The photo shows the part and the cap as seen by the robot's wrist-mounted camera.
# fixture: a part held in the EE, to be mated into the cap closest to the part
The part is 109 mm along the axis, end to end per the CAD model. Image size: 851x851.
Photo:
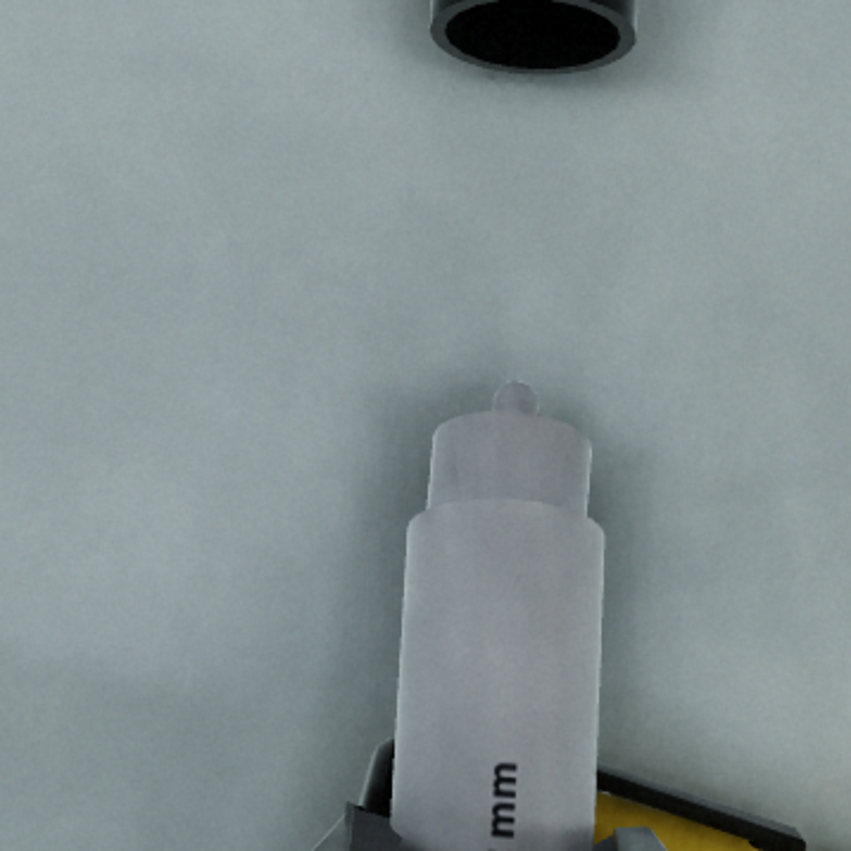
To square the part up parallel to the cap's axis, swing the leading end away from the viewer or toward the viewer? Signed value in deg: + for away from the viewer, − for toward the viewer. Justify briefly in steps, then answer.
If it were straight, the part would be seen about 78° from end-on
It's seen about 66° from end-on
Its back end leans 78 - 66 = 12° toward the viewer, so its leading end points away from the viewer
Answer: -12

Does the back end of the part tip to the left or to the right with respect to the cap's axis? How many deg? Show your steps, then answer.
Leading end at (517, 382)
30 mm back along its center line: (500, 741)
If it were straight, that would be at (498, 751)
The difference has a component of 1.6 px to the right
At about 12.72 px/mm, that's 1.6 / 12.72 = 0.1 mm
Its back end leans asin(0.1 / 30) = 0° that way
Answer: 0 degrees

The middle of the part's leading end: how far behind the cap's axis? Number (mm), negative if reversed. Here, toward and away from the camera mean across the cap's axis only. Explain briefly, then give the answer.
Leading end at (517, 382), cap at (532, 35)
Gap along the axis ≈ 27.5 mm
Pushed straight in, it lands at (534, 50)
Its miss has a component of 15.1 px away from the viewer
Scale that way ≈ 4.84 px/mm
Offset = 15.1 / 4.84 = 3.1 mm
Answer: 3.1

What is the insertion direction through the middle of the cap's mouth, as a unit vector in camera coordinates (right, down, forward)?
[0.05, -1.00, 0.05]

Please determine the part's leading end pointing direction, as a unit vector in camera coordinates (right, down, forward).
[0.05, -0.96, 0.26]

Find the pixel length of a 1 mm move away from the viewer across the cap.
4.9
